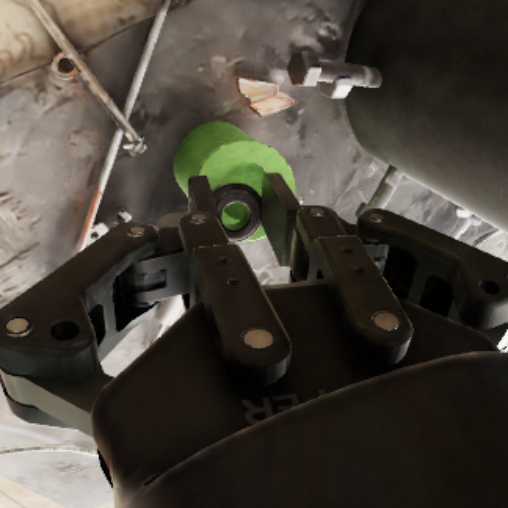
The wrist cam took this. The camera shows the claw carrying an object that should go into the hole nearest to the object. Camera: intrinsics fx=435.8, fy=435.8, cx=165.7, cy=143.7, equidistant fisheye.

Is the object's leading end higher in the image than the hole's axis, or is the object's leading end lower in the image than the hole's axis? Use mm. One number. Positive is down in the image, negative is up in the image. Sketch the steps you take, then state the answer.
Leading end at (231, 210), hole at (245, 191)
Gap along the axis ≈ 13.4 mm
Pushed straight in, it lands at (227, 206)
Its miss has a component of 14.1 px down in the image
Scale that way ≈ 2.23 px/mm
Offset = 14.1 / 2.23 = 6.3 mm
=> 6.3
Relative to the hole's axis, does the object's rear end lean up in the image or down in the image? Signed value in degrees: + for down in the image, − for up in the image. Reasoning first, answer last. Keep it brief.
Leading end at (231, 210)
10 mm back along its center line: (235, 216)
If it were straight, that would be at (234, 215)
The difference has a component of 1.7 px down in the image
At about 2.52 px/mm, that's 1.7 / 2.52 = 0.7 mm
Its rear end leans asin(0.7 / 10) = 4° that way, so its leading end points up in the image
=> 4
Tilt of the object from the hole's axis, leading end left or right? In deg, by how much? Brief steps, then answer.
Leading end at (231, 210)
10 mm back along its center line: (235, 216)
If it were straight, that would be at (234, 215)
The difference has a component of 1.1 px right
At about 2.53 px/mm, that's 1.1 / 2.53 = 0.4 mm
Its rear end leans asin(0.4 / 10) = 2° that way, so its leading end points left
=> 2 degrees left
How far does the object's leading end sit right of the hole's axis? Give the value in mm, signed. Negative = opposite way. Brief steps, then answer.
Leading end at (231, 210), hole at (245, 191)
Gap along the axis ≈ 13.4 mm
Pushed straight in, it lands at (227, 206)
Its miss has a component of 17.8 px left
Scale that way ≈ 2.23 px/mm
Offset = 17.8 / 2.23 = 8.0 mm
=> -8.0
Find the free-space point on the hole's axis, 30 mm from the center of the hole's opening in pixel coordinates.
(258, 201)
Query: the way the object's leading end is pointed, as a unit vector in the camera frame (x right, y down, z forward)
[-0.02, -0.07, 1.00]
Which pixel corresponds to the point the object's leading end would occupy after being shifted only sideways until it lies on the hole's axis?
(251, 195)
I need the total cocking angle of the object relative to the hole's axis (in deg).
5
